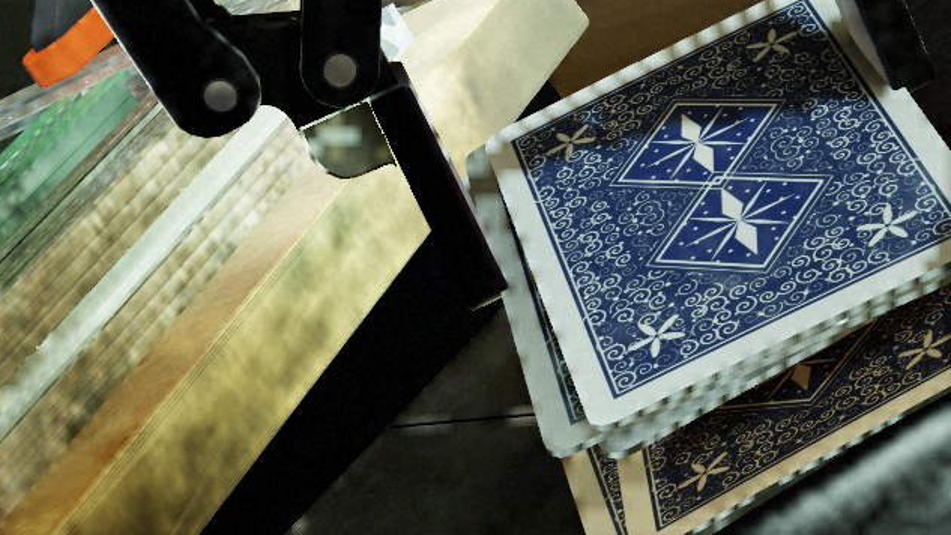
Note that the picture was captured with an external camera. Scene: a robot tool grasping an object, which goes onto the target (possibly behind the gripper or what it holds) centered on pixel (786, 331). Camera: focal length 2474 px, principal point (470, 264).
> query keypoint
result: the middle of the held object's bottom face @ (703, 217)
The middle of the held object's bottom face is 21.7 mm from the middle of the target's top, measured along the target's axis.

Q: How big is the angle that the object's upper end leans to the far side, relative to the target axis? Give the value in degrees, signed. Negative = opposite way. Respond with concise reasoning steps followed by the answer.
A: If it were straight, the object would be seen about 70° from end-on
It's seen about 57° from end-on
Its upper end leans 70 - 57 = 13° to the near side, so its bottom points to the far side
Answer: -13
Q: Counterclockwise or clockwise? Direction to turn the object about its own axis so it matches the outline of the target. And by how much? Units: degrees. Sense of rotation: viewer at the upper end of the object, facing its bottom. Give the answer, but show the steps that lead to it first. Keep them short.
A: Across its bottom, its midline runs from (506, 317) to (903, 116)
Matched to the target, that would run from (503, 308) to (908, 125)
So it's rolled about 5° counterclockwise
Answer: 5° clockwise
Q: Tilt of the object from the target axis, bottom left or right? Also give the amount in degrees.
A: 5° left
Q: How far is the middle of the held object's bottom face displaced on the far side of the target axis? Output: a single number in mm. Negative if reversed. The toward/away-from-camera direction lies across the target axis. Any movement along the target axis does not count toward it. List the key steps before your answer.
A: Bottom at (703, 217), target at (786, 331)
Gap along the axis ≈ 21.7 mm
Pushed straight on, it lands at (772, 327)
Its miss has a component of 10.6 px to the far side
Scale that way ≈ 2.49 px/mm
Offset = 10.6 / 2.49 = 4.3 mm
Answer: 4.3
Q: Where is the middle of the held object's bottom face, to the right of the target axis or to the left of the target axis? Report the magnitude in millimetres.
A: 1.5 mm left
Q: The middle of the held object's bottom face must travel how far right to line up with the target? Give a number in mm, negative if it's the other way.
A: 1.5
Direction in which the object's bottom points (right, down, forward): [0.41, 0.75, 0.52]
